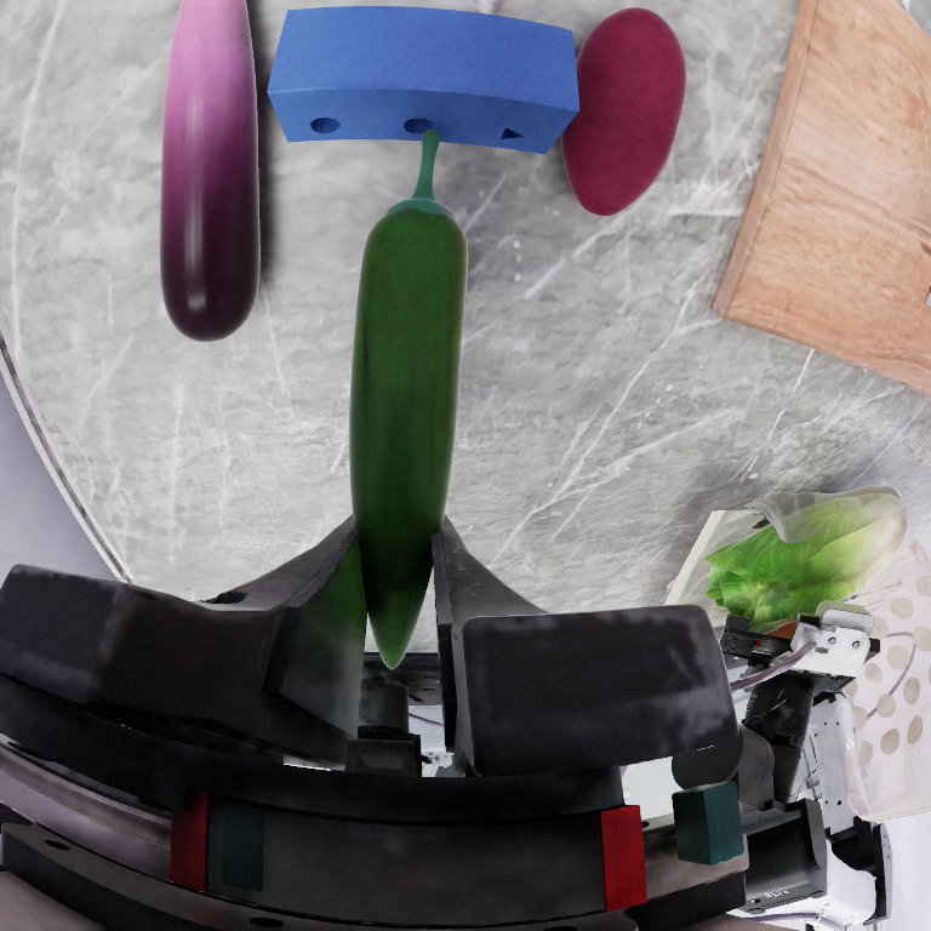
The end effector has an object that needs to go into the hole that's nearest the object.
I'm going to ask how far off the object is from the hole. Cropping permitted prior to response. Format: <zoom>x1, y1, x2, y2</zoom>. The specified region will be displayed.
<zoom>360, 80, 490, 210</zoom>
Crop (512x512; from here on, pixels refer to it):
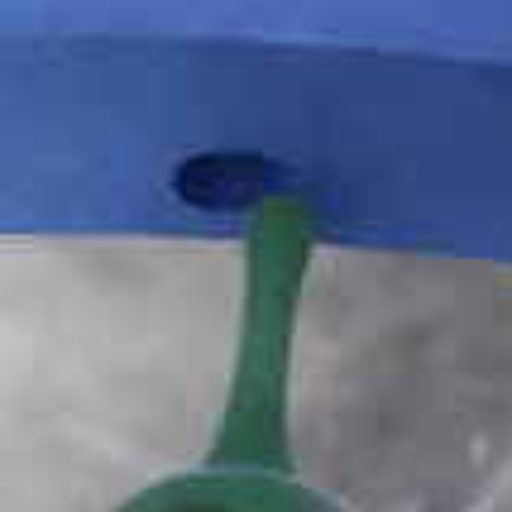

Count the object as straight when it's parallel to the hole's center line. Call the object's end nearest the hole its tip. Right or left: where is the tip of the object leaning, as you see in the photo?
right

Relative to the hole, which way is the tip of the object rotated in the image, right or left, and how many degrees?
Right, 3.1 degrees

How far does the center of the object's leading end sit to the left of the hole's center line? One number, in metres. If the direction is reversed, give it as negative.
-0.0038

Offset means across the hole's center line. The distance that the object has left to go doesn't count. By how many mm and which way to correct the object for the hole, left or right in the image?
3.8 mm left

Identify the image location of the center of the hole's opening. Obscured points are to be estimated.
(231, 182)

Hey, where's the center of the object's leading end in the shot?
(283, 208)

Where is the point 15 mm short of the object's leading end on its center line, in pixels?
(262, 384)

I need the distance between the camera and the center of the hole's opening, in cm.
14.0 cm

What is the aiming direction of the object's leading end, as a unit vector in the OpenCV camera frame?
[0.08, -0.98, -0.18]

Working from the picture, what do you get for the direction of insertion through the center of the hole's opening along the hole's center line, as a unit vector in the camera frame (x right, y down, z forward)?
[0.02, -0.98, -0.18]

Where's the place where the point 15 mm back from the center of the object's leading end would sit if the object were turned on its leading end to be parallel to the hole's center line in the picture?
(274, 384)

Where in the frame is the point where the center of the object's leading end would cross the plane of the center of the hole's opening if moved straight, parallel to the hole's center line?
(284, 187)

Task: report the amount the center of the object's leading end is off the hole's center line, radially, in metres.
0.0038 m
